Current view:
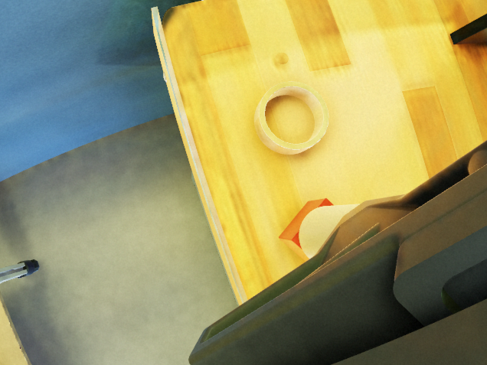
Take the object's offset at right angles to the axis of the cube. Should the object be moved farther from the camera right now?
Yes
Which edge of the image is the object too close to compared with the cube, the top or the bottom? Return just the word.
top
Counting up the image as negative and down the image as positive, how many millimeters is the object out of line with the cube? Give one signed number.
-0.8 mm
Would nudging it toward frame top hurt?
Yes
